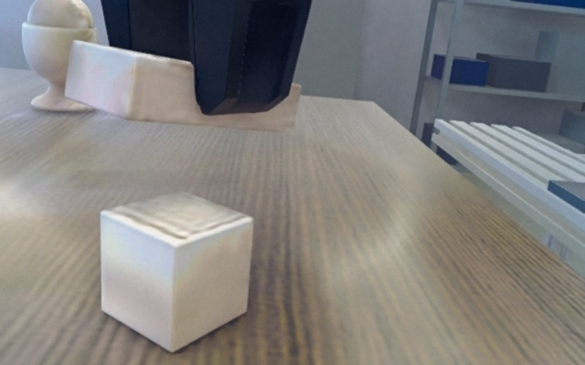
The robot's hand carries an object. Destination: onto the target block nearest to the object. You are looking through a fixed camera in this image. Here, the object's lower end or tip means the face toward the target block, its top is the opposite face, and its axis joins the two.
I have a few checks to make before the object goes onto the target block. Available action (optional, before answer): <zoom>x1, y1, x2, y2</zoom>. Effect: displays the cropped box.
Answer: <zoom>80, 55, 390, 365</zoom>
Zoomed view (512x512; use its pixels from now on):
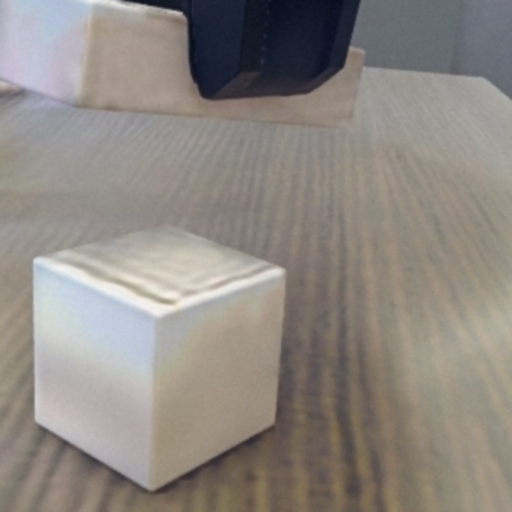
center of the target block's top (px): (163, 262)
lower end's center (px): (178, 103)
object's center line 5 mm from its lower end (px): (183, 74)
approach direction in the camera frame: [-0.10, 0.95, 0.30]
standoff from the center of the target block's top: 0.022 m
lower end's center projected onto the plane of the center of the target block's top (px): (173, 224)
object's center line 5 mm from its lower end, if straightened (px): (180, 74)
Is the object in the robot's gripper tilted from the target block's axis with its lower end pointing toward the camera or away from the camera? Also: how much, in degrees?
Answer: toward, 5 deg
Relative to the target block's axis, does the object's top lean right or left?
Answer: right
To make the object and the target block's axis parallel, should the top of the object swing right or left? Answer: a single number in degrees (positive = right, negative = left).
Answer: -7
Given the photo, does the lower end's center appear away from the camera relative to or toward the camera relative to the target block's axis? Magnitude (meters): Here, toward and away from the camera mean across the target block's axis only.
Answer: away, 0.019 m
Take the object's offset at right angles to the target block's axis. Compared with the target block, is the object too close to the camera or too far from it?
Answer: Too far
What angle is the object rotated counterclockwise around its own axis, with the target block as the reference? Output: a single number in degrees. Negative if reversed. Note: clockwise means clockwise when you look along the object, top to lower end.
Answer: -5
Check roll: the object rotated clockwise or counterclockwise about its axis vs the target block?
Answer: clockwise
